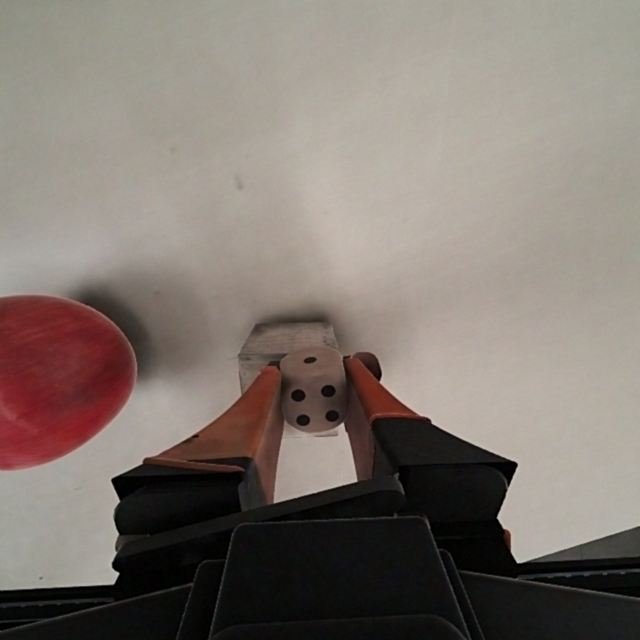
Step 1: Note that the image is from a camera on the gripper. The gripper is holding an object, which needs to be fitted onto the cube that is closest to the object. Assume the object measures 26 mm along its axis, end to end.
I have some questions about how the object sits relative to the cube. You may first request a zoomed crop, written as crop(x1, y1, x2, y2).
crop(230, 260, 470, 500)
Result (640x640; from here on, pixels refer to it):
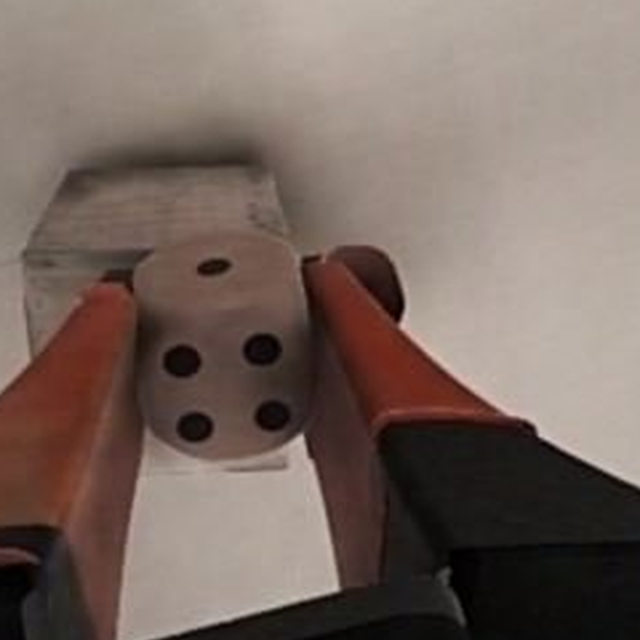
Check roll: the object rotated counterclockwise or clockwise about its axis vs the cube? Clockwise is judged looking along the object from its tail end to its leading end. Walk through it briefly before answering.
Across its leading end, its midline runs from x=151, y=308 to x=296, y=287
Matched to the cube, that would run from x=150, y=299 to x=297, y=295
So it's rolled about 8° counterclockwise
Answer: counterclockwise
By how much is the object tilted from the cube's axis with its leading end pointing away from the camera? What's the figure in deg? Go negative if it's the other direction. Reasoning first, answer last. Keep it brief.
Leading end at x=224, y=297
20 mm back along its center line: x=227, y=364
If it were straight, that would be at x=227, y=359
The difference has a component of 4.6 px away from the camera
At about 5.76 px/mm, that's 4.6 / 5.76 = 0.8 mm
Its tail end leans asin(0.8 / 20) = 2° that way, so its leading end points towards the camera
Answer: -2
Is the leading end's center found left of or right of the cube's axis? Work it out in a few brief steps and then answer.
Leading end at x=224, y=297, cube at x=161, y=369
Gap along the axis ≈ 0.8 mm
Pushed straight on, it lands at x=224, y=295
Its miss has a component of 60.7 px right
Scale that way ≈ 5.5 px/mm
Offset = 60.7 / 5.5 = 11.0 mm
Answer: right
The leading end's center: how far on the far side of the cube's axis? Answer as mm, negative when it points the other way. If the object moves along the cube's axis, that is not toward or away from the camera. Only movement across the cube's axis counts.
-15.3
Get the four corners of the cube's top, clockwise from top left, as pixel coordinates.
x=16, y=252, x=293, y=246, x=289, y=472, x=40, y=482
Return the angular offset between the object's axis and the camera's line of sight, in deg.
30
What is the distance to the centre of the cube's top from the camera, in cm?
14.1 cm
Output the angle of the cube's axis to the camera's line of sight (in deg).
33
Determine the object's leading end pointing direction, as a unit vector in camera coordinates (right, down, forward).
[-0.04, -0.33, 0.94]
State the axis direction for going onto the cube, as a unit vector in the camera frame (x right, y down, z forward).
[-0.05, -0.29, 0.96]
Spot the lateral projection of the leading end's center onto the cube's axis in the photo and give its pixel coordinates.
x=161, y=371
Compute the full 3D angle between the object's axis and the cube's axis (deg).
2
